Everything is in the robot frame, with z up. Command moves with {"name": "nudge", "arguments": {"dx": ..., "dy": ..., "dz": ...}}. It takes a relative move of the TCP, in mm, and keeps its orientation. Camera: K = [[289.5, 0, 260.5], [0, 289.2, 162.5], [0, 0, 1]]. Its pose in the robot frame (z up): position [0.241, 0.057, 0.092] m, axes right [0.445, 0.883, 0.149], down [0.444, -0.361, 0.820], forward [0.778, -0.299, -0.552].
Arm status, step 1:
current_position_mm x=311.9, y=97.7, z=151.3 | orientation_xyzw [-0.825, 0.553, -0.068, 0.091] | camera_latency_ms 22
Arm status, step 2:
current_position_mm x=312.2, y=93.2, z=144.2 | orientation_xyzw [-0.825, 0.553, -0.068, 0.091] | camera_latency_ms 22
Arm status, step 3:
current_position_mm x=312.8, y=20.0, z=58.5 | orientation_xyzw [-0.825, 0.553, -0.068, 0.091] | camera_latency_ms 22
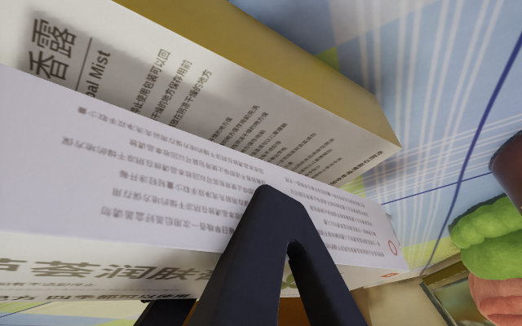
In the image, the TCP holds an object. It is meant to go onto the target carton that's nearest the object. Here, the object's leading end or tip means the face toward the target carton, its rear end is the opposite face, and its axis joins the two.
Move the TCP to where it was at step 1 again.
{"name": "nudge", "arguments": {"dx": -0.9, "dy": 77.7, "dz": 92.8}}
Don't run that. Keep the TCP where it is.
{"name": "nudge", "arguments": {"dx": 0.0, "dy": 0.0, "dz": 0.0}}
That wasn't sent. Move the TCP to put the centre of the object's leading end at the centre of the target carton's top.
{"name": "nudge", "arguments": {"dx": -4.9, "dy": -2.1, "dz": -17.3}}
